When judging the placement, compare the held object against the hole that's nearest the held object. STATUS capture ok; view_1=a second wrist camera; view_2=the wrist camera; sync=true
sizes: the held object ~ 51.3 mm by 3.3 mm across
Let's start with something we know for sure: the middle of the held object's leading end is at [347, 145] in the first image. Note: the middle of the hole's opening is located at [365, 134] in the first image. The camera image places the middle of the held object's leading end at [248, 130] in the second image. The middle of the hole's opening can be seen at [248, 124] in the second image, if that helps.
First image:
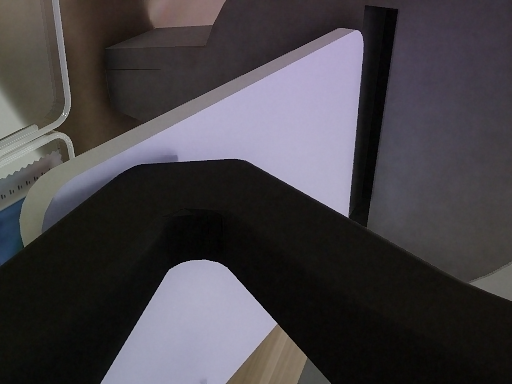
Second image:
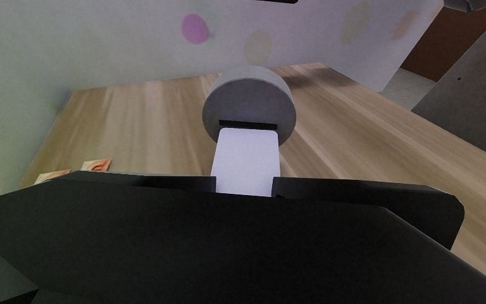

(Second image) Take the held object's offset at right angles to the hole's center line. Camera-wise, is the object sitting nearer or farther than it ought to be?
farther

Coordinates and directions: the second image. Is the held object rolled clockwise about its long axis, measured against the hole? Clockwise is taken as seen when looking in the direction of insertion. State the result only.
no

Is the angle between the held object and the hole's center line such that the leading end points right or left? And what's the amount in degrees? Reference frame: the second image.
0°

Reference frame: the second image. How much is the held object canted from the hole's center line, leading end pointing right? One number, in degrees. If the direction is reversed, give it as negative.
0

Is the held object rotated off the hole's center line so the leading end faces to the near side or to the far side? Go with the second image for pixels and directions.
near side

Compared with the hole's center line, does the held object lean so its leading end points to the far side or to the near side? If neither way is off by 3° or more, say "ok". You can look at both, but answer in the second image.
near side

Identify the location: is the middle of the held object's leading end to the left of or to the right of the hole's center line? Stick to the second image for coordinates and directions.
right
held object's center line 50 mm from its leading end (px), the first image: [205, 267]
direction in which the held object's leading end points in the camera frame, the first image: [0.55, -0.43, 0.72]
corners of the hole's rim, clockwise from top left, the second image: [218, 119], [278, 124], [277, 129], [219, 125]
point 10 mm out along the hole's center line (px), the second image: [247, 131]
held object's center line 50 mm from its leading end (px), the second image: [245, 180]
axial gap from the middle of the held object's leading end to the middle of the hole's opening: 5 mm
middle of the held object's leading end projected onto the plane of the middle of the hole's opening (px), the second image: [249, 126]
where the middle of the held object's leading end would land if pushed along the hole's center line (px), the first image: [354, 135]

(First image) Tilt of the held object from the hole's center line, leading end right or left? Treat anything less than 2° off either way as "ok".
right

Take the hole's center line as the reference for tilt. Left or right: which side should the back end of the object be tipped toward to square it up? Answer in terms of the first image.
Right
